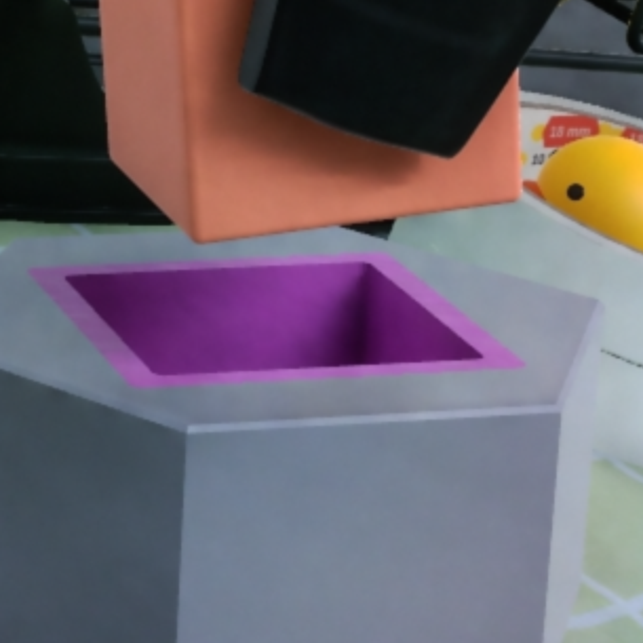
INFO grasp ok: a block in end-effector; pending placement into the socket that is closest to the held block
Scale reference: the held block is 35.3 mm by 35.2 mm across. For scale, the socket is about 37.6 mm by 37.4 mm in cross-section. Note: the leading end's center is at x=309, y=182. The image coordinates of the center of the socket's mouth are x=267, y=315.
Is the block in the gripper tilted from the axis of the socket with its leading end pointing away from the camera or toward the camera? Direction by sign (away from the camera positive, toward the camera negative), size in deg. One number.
1
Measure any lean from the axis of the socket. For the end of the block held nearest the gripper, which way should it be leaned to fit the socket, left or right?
right
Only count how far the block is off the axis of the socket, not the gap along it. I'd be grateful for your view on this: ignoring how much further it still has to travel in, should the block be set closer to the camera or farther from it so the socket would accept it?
farther
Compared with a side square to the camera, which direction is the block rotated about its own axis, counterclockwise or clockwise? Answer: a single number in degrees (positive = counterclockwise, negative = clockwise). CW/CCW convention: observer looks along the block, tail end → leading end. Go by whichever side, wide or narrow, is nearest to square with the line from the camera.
17
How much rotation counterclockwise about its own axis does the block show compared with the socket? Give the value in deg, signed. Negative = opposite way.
-2
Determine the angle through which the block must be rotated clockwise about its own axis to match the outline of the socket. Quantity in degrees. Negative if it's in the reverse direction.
-2
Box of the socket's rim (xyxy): [61, 261, 487, 376]
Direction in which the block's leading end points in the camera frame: [0.07, 0.95, 0.31]
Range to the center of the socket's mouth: 38.7 cm
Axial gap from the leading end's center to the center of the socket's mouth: 19.4 mm
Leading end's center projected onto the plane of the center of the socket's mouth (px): x=299, y=357
